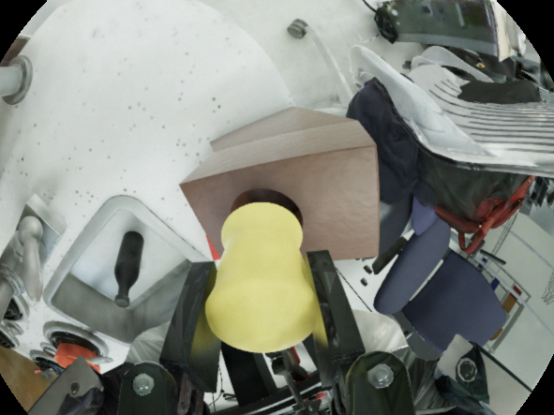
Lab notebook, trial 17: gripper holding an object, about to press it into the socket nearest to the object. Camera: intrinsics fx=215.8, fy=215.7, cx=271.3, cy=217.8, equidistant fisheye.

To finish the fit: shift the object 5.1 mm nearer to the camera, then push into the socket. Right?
No. That move goes the wrong way. Swing the object's rear end 10.7° to the left and 12.4° further from the camera, pivoting on its leading end. Shift the object 5.1 mm further from the camera. Then push it straight in.
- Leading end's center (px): [261, 238]
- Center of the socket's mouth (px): [265, 220]
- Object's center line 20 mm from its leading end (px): [262, 271]
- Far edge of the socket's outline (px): [257, 244]
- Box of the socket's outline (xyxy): [230, 188, 303, 247]
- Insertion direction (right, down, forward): [0.20, -0.60, 0.77]
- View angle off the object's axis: 34.8°
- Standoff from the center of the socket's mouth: 17.6 mm
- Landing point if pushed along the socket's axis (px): [270, 214]
